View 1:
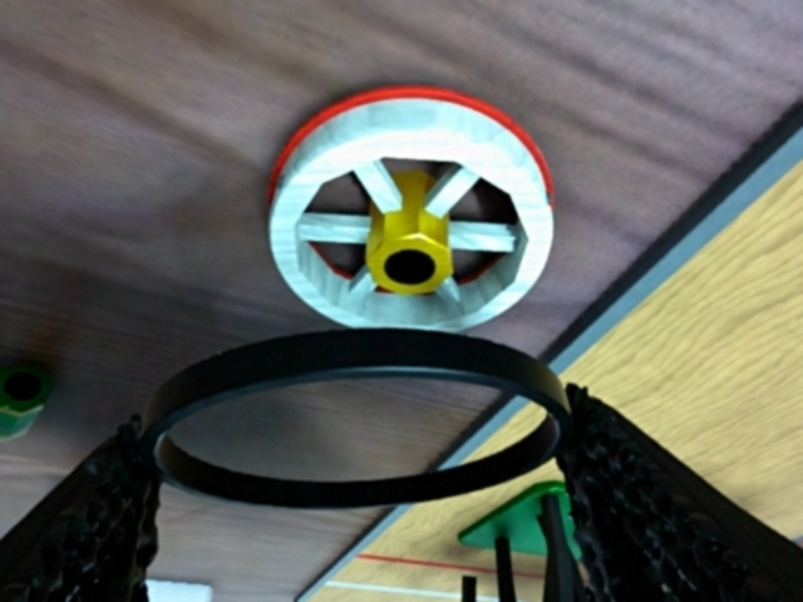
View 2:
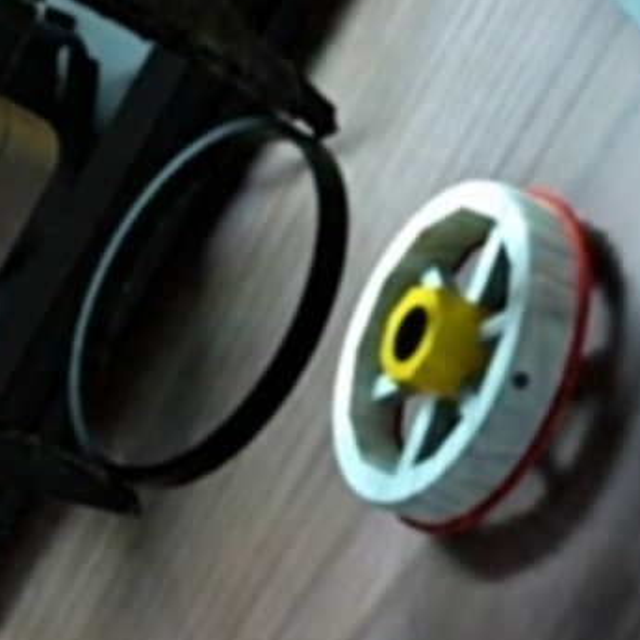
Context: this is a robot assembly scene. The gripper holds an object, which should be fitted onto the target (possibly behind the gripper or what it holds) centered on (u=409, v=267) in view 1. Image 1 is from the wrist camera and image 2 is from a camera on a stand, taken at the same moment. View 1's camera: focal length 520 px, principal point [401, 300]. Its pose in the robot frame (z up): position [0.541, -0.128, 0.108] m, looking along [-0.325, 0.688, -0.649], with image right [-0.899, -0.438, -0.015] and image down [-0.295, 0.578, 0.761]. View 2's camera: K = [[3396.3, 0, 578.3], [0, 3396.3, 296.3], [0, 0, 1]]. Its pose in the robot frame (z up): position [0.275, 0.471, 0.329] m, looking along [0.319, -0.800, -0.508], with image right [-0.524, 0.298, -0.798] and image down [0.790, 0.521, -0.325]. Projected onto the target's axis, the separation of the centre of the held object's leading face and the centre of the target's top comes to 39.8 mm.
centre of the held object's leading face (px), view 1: [362, 429]
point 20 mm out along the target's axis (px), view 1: [409, 337]
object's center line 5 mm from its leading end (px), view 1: [363, 456]
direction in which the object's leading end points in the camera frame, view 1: [-0.07, -0.83, 0.56]
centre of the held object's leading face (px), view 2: [218, 307]
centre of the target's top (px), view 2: [409, 333]
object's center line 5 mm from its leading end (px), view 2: [197, 297]
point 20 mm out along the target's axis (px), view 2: [321, 299]
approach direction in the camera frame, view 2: [0.80, 0.32, 0.51]
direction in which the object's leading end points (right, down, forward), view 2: [0.70, 0.39, 0.60]
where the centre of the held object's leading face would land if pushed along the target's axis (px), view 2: [397, 375]
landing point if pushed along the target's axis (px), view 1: [373, 270]
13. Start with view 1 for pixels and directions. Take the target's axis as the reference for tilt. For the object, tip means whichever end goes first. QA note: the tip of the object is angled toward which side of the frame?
Left
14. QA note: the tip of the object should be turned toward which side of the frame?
Right
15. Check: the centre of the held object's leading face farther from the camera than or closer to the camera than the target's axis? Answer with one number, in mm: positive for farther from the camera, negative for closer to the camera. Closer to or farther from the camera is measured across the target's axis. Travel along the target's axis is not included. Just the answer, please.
1.7
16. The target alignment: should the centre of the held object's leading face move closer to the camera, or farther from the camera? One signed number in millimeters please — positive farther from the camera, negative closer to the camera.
-1.7
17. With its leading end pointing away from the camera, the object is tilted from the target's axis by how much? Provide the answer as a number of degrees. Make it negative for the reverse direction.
-6
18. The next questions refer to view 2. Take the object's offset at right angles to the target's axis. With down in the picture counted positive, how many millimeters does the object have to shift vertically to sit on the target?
-8.2 mm
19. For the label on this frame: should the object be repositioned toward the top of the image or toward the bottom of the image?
Top
